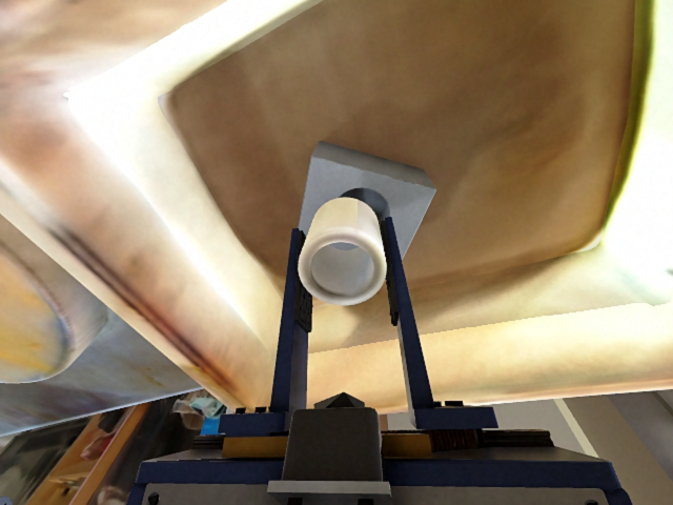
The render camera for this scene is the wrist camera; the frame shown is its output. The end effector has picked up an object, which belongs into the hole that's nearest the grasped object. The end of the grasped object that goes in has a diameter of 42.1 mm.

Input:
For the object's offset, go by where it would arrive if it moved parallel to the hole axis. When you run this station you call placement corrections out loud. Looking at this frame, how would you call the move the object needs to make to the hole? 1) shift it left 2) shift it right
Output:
2
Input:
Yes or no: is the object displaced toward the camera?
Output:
Yes
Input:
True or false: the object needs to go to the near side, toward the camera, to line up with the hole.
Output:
False
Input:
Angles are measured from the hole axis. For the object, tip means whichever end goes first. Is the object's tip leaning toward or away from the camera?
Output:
It's leaning away from the camera.
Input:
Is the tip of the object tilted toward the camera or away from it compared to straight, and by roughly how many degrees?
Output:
Away from the camera, 5°
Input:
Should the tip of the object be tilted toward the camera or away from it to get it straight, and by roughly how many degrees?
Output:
Toward the camera, 5°
